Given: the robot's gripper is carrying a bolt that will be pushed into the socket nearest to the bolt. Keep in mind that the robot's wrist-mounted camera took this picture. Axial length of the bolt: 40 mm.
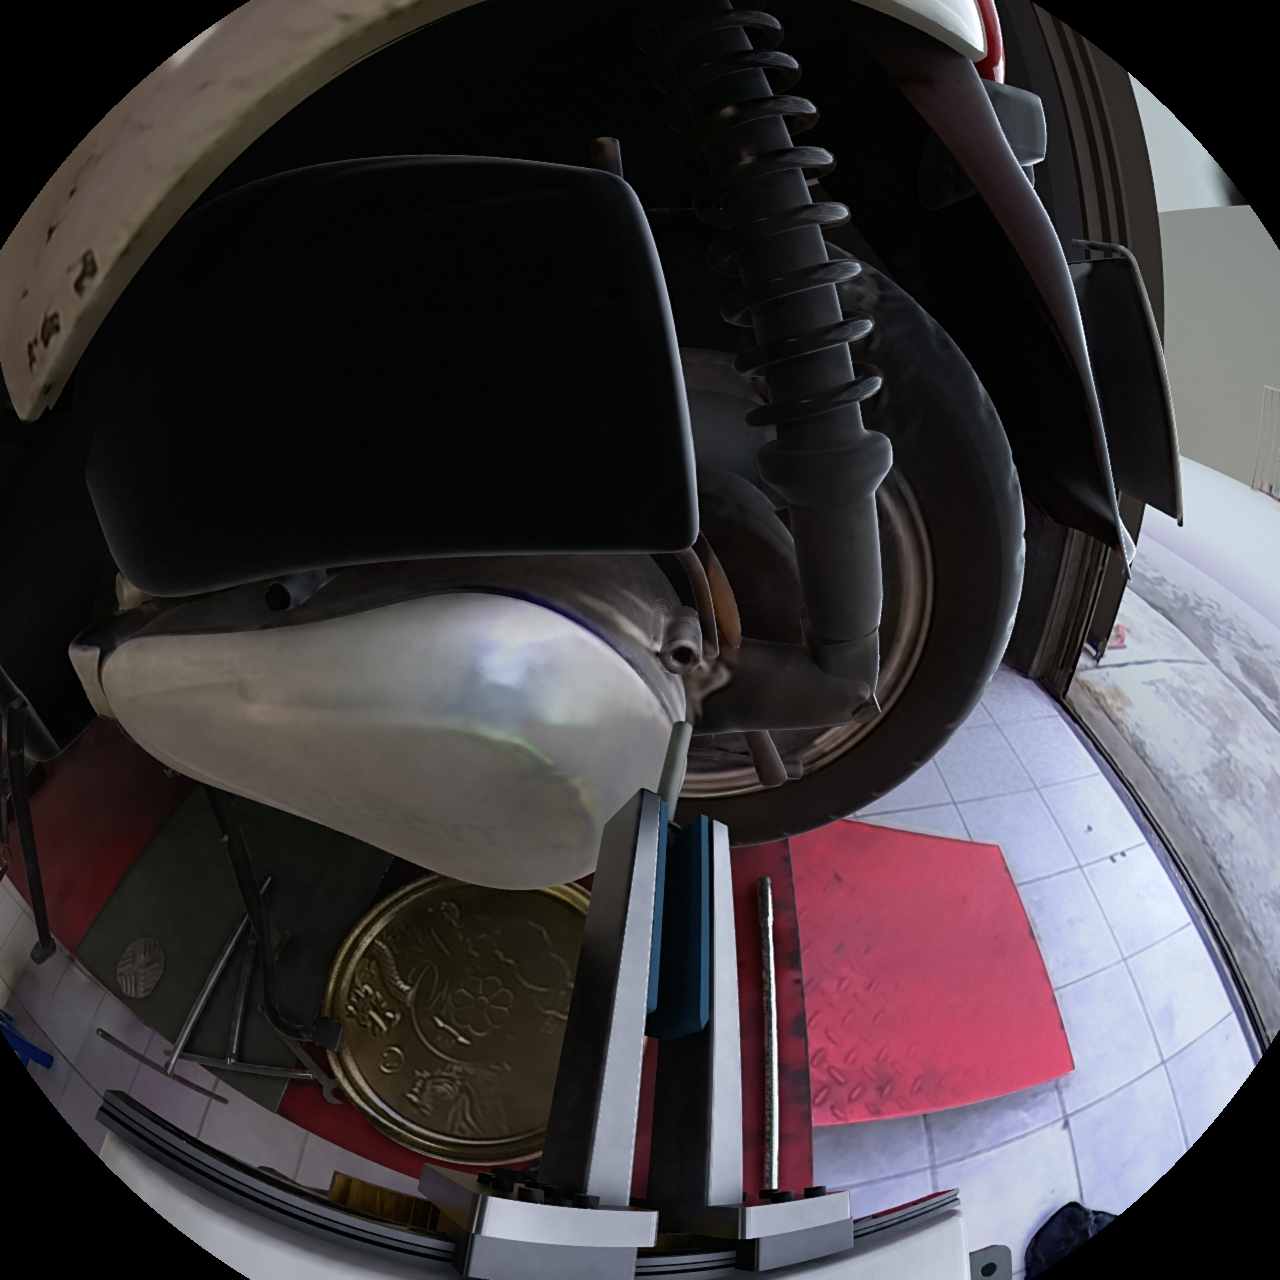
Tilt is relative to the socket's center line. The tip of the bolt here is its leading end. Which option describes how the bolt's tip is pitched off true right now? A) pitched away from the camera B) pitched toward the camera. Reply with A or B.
B
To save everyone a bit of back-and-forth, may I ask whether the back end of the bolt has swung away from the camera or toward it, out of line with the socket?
Away
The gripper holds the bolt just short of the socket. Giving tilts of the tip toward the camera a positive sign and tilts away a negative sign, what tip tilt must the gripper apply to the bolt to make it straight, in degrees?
-13.8°
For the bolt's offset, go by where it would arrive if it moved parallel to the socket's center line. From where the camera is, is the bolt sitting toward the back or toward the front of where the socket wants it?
back
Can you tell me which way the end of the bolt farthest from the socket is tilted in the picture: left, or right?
Left
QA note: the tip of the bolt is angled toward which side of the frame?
Right
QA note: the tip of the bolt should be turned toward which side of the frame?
Left
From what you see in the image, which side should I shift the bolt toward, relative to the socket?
The left
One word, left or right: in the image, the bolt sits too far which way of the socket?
right
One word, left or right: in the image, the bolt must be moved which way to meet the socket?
left
